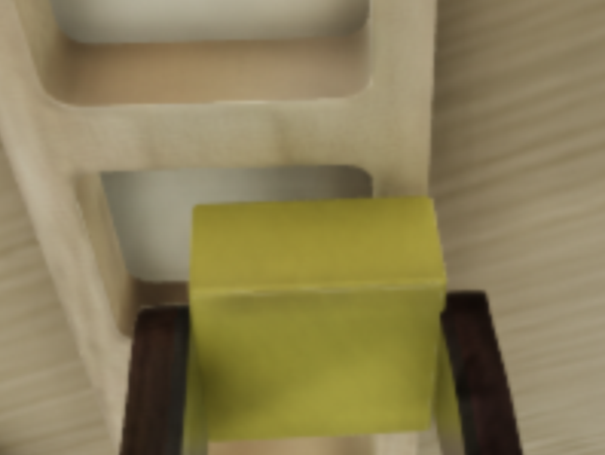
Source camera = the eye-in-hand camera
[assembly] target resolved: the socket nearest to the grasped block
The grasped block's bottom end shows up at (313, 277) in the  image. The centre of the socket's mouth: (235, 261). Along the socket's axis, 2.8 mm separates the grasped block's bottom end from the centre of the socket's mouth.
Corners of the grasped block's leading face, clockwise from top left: (191, 200), (432, 191), (418, 344), (206, 353)
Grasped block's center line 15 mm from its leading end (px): (318, 359)
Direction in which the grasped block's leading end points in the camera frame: [-0.08, -0.68, 0.73]
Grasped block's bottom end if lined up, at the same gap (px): (235, 277)
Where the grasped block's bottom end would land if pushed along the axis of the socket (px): (313, 261)

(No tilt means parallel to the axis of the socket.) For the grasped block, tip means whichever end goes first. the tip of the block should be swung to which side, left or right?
right

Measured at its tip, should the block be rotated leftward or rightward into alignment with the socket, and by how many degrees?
Rightward, 3°

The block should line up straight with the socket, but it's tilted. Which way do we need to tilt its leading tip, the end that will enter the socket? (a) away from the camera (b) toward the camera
b

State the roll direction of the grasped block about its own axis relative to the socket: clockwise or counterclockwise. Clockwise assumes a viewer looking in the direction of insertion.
Clockwise
